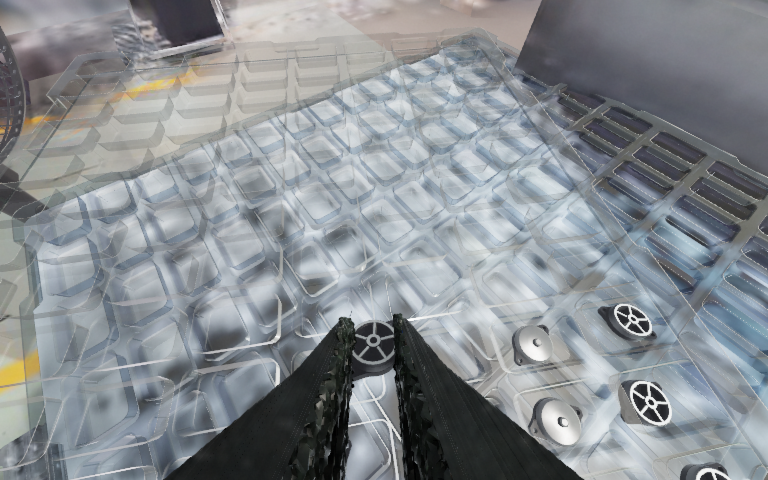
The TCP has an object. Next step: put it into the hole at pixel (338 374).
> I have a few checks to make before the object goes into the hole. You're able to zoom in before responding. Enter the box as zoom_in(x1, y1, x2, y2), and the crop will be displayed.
zoom_in(220, 180, 520, 480)
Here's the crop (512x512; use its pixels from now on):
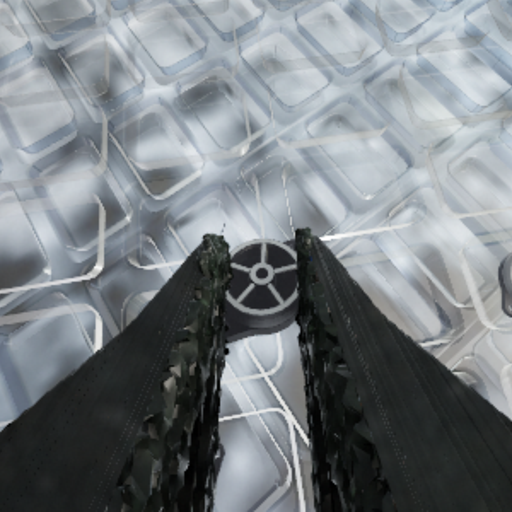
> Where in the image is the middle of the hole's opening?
(202, 332)
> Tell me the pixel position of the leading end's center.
(262, 290)
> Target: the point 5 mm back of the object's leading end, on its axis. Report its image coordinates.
(262, 277)
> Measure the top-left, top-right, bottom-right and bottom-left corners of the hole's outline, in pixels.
(124, 294), (271, 269), (286, 373), (123, 404)
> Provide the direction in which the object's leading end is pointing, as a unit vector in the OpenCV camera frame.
[0.01, 0.79, 0.61]
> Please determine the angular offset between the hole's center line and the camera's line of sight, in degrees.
9
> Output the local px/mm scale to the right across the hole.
3.7
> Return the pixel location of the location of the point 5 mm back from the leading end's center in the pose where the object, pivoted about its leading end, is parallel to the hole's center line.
(262, 287)
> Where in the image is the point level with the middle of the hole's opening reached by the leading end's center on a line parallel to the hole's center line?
(265, 310)
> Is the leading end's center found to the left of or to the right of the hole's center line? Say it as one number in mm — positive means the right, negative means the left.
17
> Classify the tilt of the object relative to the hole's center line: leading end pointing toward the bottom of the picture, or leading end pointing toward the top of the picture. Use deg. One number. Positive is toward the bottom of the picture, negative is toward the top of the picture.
22
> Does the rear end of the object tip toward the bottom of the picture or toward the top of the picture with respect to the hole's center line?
Up
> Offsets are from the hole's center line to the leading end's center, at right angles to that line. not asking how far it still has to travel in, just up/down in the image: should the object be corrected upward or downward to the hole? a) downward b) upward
a
